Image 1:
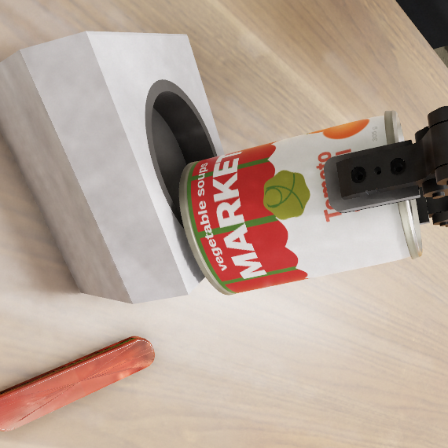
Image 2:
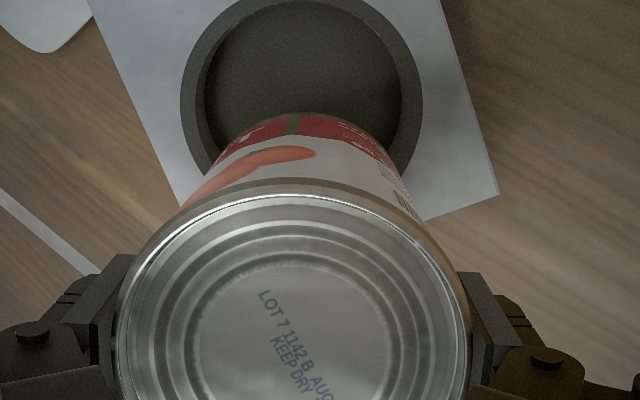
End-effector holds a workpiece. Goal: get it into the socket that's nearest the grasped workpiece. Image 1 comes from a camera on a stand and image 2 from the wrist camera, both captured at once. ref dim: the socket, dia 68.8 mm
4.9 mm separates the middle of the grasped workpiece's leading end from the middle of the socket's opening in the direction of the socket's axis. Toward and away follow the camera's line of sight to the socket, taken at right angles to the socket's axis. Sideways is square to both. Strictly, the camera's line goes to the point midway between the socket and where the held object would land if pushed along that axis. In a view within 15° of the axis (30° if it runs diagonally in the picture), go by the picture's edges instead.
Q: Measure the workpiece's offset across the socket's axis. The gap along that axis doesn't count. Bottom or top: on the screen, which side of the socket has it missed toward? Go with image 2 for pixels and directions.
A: bottom
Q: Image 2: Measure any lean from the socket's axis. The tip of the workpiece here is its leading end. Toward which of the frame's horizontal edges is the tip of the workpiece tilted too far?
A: Toward the bottom edge
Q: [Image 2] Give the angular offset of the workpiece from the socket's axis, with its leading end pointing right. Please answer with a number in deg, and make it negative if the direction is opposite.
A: 0
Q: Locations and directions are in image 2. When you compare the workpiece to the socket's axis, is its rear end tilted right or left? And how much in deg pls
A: 0 degrees
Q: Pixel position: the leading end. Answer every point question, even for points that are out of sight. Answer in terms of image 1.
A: (213, 230)
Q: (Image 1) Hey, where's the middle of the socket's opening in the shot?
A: (191, 166)
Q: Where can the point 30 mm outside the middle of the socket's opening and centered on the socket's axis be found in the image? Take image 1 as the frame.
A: (246, 154)
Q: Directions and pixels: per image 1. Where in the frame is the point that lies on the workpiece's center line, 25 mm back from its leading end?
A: (259, 220)
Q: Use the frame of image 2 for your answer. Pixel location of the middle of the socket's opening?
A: (301, 112)
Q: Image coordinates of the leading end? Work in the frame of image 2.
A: (304, 213)
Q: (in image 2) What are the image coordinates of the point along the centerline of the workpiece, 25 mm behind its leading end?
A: (302, 236)
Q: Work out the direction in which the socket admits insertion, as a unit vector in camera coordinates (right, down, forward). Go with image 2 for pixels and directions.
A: [0.00, -0.28, 0.96]
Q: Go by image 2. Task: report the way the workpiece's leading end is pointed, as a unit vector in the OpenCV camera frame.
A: [0.00, -0.25, 0.97]
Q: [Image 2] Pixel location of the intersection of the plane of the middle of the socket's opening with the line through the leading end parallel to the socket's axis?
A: (305, 209)
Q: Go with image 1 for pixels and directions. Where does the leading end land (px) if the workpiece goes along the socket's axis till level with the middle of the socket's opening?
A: (204, 232)
